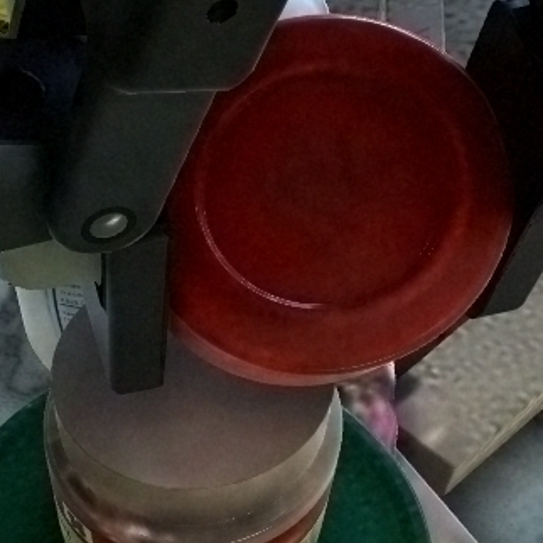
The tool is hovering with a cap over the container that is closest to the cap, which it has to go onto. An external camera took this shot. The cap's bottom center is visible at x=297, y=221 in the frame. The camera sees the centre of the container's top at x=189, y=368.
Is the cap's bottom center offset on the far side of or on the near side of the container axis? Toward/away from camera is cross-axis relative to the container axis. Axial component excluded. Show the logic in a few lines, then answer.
Bottom at x=297, y=221, container at x=189, y=368
Gap along the axis ≈ 17.9 mm
Pushed straight on, it lands at x=286, y=305
Its miss has a component of 66.2 px to the far side
Scale that way ≈ 5.72 px/mm
Offset = 66.2 / 5.72 = 11.6 mm
So: Far side
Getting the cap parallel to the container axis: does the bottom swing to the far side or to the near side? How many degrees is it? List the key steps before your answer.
Bottom at x=297, y=221
10 mm back along its center line: x=315, y=195
If it were straight, that would be at x=305, y=166
The difference has a component of 24.3 px to the near side
At about 6.2 px/mm, that's 24.3 / 6.2 = 3.9 mm
Its top leans asin(3.9 / 10) = 23° that way, so its bottom points to the far side
So: 23° to the near side
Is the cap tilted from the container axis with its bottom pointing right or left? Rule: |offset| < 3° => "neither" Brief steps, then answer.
Bottom at x=297, y=221
10 mm back along its center line: x=315, y=195
If it were straight, that would be at x=305, y=166
The difference has a component of 12.5 px right
At about 8.65 px/mm, that's 12.5 / 8.65 = 1.4 mm
Its top leans asin(1.4 / 10) = 8° that way, so its bottom points left
So: Left
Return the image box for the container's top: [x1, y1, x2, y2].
[49, 258, 337, 489]
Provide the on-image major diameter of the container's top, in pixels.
288
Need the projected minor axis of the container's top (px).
229
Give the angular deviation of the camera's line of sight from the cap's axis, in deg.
21
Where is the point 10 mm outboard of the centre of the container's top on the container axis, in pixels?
x=190, y=326
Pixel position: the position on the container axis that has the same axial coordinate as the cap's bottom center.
x=191, y=289
